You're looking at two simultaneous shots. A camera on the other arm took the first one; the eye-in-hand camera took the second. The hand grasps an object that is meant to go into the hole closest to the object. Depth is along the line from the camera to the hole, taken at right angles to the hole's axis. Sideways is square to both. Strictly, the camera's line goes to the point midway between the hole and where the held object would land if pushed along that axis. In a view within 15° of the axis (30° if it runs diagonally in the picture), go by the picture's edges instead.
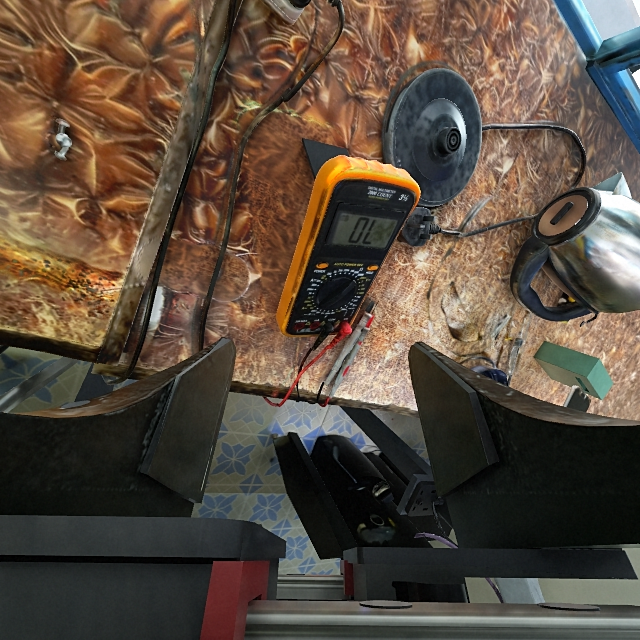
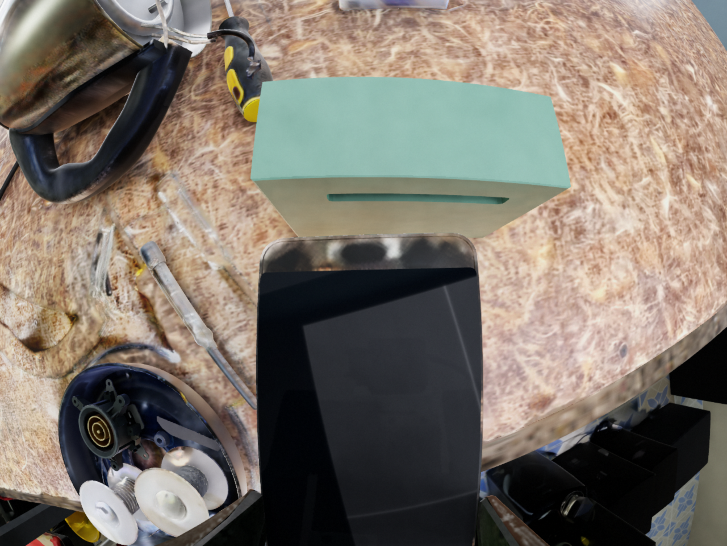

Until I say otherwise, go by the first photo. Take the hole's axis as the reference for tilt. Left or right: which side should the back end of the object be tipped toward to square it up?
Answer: Left

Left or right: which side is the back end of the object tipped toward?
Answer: Right

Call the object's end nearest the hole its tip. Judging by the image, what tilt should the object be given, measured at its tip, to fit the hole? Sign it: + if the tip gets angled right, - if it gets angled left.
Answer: 6°

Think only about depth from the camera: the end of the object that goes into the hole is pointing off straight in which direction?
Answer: Away from the camera

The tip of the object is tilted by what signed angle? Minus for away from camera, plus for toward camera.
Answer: -3°

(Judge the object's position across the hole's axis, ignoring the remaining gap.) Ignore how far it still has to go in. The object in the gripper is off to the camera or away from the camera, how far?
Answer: To the camera, 25.5 mm.

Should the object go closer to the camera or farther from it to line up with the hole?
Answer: Farther

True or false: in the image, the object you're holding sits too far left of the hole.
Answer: False
